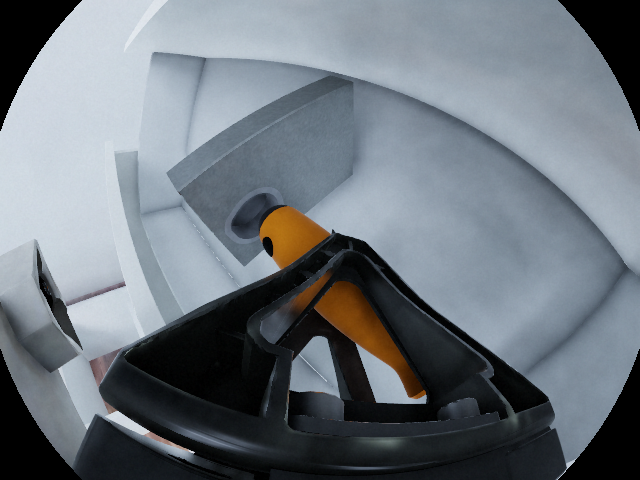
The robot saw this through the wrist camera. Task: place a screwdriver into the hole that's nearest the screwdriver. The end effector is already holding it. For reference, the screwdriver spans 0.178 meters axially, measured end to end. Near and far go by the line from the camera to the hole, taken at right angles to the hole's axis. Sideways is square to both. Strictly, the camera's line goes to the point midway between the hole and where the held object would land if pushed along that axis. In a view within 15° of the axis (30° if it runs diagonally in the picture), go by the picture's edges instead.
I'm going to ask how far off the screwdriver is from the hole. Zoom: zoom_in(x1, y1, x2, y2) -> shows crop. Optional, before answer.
zoom_in(210, 160, 430, 380)
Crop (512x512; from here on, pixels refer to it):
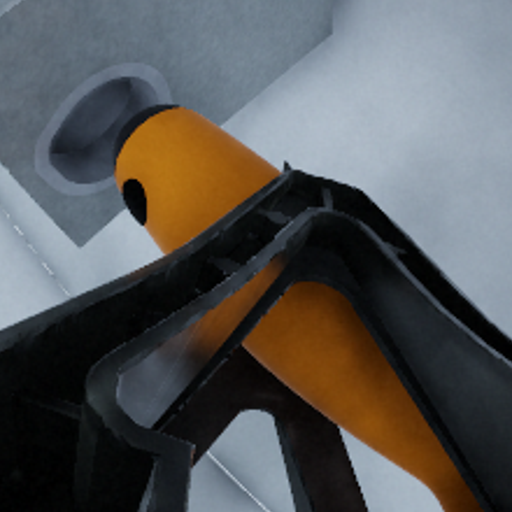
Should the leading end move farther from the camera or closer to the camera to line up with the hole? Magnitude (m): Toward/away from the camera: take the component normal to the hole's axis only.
0.0037 m farther
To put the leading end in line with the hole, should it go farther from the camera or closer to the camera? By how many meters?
0.0037 m farther
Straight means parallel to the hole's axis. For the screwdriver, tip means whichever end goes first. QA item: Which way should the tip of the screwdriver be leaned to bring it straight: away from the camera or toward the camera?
The tip should be leaned 7.4° toward the camera.
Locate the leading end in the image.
(147, 140)
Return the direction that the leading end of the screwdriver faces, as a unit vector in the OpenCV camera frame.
[-0.64, -0.57, 0.51]
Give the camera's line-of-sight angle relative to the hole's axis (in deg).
51.3
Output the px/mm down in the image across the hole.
4.5
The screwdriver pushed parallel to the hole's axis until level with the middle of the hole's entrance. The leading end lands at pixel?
(115, 110)
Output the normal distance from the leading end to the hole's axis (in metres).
0.0058
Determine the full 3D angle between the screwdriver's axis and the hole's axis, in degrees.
7.8
